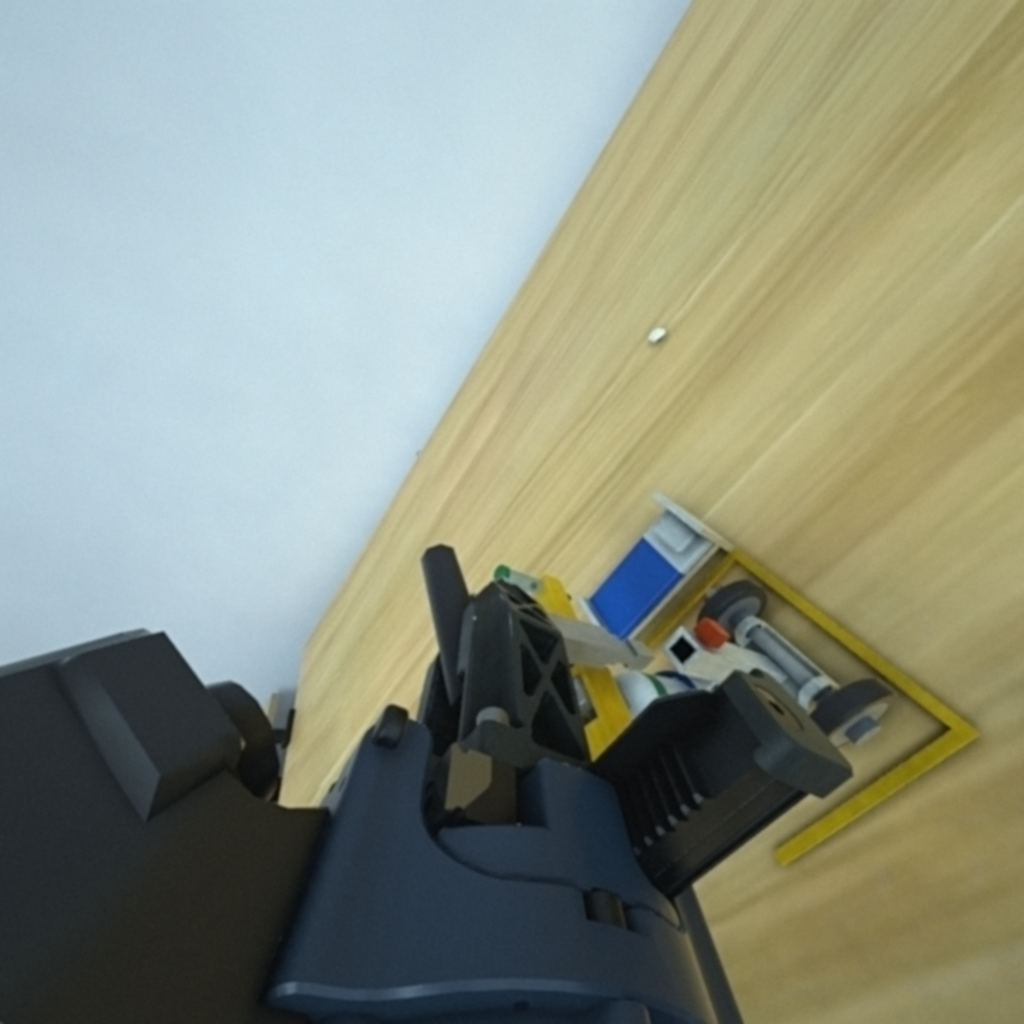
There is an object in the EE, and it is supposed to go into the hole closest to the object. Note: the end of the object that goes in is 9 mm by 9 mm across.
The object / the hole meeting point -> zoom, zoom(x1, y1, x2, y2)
zoom(580, 580, 720, 720)
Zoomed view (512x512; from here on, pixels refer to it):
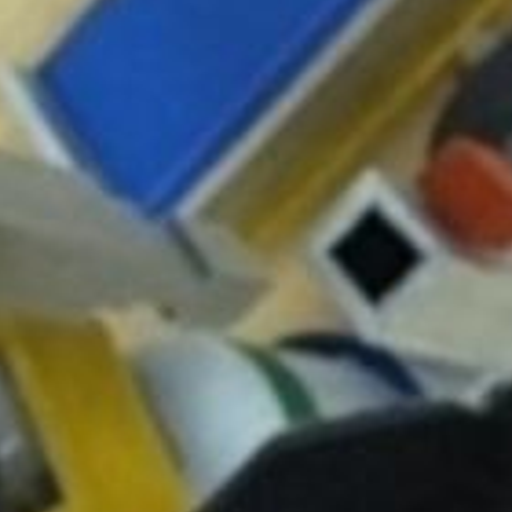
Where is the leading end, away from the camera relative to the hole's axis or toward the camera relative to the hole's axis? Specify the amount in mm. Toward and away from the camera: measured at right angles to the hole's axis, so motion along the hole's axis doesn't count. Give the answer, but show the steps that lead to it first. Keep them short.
Leading end at (244, 282), hole at (368, 254)
Gap along the axis ≈ 13.1 mm
Pushed straight in, it lands at (303, 297)
Its miss has a component of 58.9 px away from the camera
Scale that way ≈ 7.42 px/mm
Offset = 58.9 / 7.42 = 7.9 mm
Answer: away, 7.9 mm
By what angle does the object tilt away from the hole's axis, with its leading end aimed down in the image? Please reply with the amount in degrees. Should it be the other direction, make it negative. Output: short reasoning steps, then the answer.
Leading end at (244, 282)
30 mm back along its center line: (87, 248)
If it were straight, that would be at (88, 244)
The difference has a component of 4.7 px down in the image
At about 9.14 px/mm, that's 4.7 / 9.14 = 0.5 mm
Its rear end leans asin(0.5 / 30) = 1° that way, so its leading end points up in the image
Answer: -1
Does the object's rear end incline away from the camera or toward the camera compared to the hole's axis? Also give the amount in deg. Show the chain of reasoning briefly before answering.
If it were straight, the object would be seen about 34° from end-on
It's seen about 34° from end-on
Its rear end leans 34 - 34 = 0°
Answer: 0°
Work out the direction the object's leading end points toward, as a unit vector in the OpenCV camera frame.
[0.78, 0.33, 0.52]
